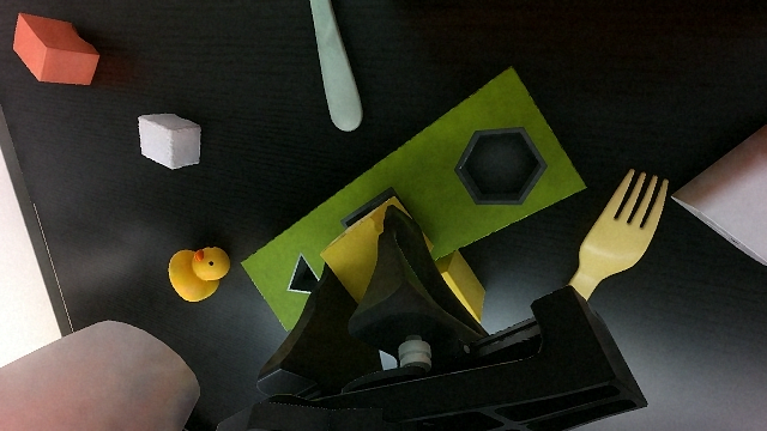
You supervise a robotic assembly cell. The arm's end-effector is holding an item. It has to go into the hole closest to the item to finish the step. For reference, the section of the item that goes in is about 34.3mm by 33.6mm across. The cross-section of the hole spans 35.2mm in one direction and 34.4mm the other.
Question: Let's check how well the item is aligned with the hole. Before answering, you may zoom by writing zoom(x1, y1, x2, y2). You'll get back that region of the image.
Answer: zoom(300, 130, 490, 320)
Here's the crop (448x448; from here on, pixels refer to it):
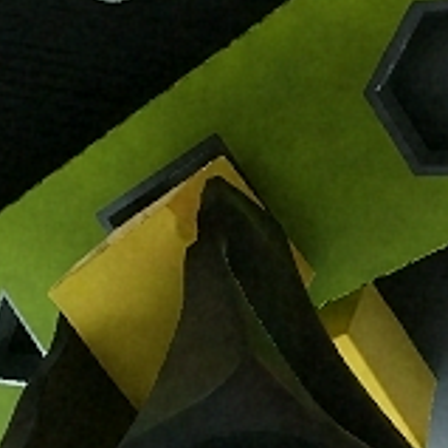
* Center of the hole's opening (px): (199, 245)
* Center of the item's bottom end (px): (212, 250)
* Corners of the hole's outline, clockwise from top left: (106, 217), (217, 144), (300, 275), (183, 335)
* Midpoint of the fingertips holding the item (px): (184, 251)
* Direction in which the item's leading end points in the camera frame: [0.30, -0.32, 0.90]
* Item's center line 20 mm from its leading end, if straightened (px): (177, 284)
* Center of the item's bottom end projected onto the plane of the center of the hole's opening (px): (216, 245)
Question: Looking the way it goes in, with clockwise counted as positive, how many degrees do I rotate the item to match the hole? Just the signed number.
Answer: +2
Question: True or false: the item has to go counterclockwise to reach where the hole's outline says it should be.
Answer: False.
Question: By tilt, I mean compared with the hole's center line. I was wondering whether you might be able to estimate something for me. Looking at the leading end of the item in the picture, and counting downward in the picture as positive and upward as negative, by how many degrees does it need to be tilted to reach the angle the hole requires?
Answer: +2°
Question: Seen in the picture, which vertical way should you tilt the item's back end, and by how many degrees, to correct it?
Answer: Up, 2°
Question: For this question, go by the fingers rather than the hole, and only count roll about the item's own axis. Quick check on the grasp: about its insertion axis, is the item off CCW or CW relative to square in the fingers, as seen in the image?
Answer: CW
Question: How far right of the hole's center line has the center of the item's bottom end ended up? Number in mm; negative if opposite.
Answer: +4.4
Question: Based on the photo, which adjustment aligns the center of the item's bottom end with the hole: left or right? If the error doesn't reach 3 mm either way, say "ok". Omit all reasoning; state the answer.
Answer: Left
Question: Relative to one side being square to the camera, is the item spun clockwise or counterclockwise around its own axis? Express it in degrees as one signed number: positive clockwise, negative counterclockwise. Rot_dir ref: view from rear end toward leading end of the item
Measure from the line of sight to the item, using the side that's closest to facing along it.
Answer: +18
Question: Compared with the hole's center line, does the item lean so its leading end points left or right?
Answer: Left
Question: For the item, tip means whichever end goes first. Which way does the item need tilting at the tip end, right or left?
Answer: Right
